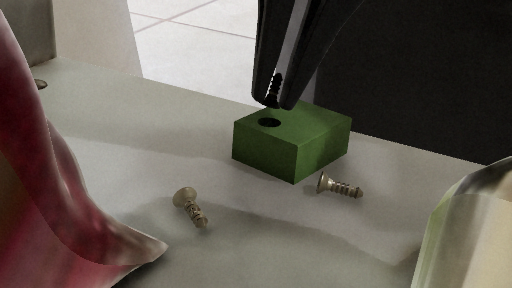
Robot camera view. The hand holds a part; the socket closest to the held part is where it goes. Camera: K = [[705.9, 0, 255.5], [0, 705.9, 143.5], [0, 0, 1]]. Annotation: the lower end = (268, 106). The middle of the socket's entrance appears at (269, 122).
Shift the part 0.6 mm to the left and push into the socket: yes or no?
No. That move goes the wrong way. Swing the part's rear end 12° to the left and 15° nearer to the camera, pivoting on its lower end. Shift the part 0.6 mm to the right. Then slide it straight in.
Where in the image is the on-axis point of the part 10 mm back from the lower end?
(277, 78)
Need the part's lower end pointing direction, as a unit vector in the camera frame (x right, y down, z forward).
[-0.29, 0.94, 0.18]
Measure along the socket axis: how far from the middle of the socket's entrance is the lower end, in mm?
6.0 mm
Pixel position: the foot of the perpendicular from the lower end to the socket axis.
(270, 106)
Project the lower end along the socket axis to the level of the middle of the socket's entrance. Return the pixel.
(267, 121)
